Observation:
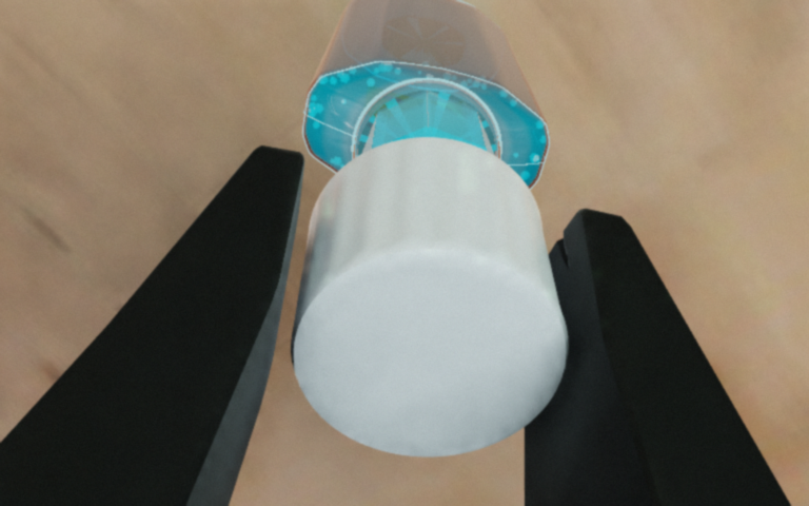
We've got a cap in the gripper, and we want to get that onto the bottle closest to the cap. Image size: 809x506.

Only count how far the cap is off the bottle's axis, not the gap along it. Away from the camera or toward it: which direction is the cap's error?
Toward the camera.
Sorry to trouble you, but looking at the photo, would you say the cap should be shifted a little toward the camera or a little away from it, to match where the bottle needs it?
away
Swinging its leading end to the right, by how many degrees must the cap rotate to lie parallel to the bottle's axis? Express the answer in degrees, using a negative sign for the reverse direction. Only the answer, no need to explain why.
+0.4
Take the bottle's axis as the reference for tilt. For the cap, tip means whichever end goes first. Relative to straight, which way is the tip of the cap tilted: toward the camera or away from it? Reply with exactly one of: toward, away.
toward
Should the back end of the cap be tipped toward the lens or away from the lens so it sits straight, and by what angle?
Toward the lens, 4.9°
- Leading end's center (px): (425, 242)
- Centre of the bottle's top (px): (428, 199)
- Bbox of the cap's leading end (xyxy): [309, 134, 541, 332]
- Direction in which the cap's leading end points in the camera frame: [0.01, -0.54, 0.84]
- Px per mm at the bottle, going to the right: 8.5
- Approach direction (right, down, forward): [0.02, -0.47, 0.88]
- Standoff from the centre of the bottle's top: 14.0 mm
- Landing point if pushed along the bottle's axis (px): (424, 186)
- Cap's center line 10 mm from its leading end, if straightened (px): (426, 294)
